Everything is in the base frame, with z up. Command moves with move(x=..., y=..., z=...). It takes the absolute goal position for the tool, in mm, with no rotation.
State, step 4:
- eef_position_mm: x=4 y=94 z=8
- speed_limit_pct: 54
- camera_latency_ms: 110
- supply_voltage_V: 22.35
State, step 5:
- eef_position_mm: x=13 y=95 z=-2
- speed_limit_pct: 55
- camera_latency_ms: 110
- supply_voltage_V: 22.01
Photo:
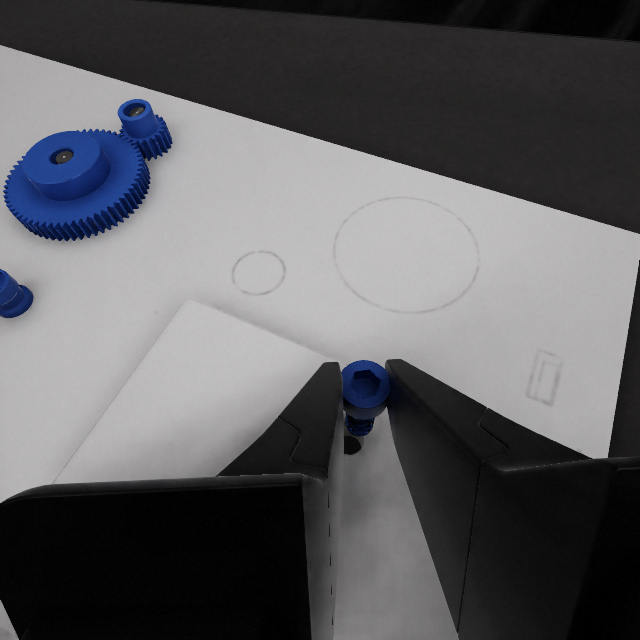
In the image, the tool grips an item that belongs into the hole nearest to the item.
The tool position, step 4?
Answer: x=4 y=94 z=8

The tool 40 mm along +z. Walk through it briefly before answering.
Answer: Now at x=13 y=95 z=-2
Move by x=0 y=0 z=40
x: 13 + 0 = 13
y: 95 + 0 = 95
z: -2 + 40 = 38
Answer: move(x=13, y=95, z=38)
